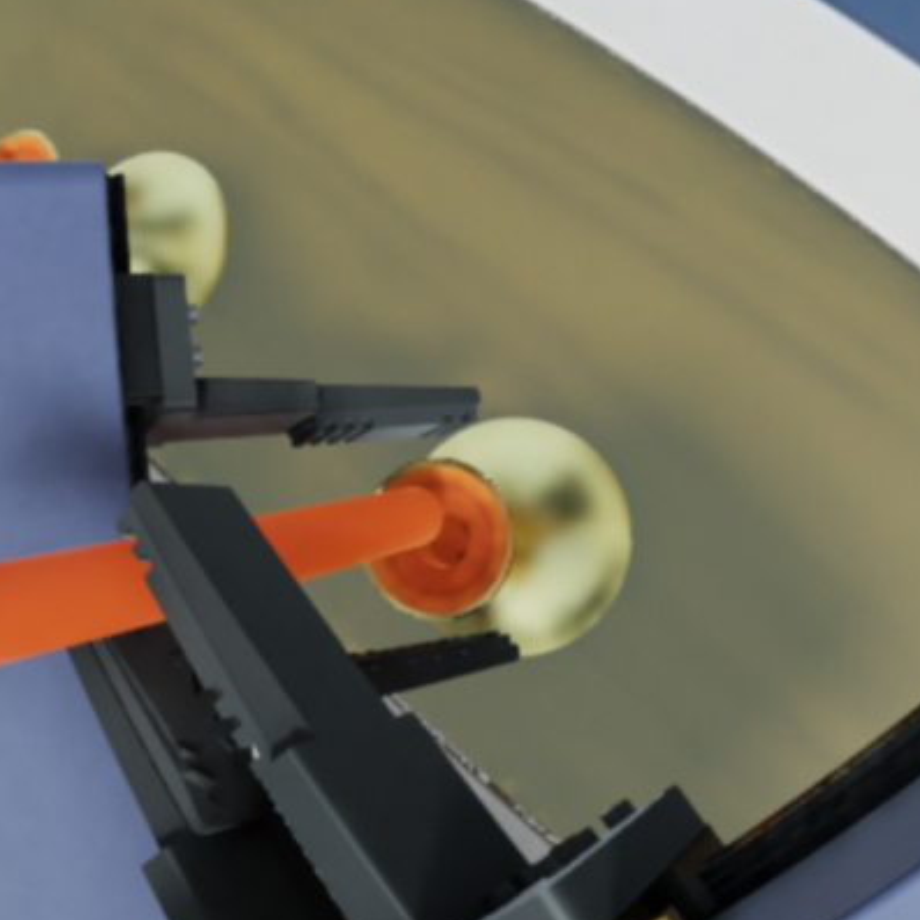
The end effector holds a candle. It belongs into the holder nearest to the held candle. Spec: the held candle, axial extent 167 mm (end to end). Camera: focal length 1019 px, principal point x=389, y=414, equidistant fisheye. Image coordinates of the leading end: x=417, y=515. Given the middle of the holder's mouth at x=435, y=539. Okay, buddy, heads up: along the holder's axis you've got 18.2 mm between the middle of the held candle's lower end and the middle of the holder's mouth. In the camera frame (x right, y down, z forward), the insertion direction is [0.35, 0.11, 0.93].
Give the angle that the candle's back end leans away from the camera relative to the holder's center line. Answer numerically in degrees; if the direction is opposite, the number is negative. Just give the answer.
6

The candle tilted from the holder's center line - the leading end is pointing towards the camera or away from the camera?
towards

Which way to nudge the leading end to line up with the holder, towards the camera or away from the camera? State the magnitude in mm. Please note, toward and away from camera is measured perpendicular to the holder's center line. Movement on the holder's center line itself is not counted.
away, 2 mm

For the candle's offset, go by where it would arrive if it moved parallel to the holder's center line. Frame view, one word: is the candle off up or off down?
up

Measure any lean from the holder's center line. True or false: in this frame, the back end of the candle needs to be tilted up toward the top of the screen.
True

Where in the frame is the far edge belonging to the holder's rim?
x=368, y=538

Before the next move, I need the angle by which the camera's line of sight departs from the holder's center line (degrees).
18 degrees

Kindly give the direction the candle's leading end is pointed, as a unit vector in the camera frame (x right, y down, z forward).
[0.45, -0.02, 0.89]

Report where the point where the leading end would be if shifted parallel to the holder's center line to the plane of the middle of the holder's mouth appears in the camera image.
x=445, y=516
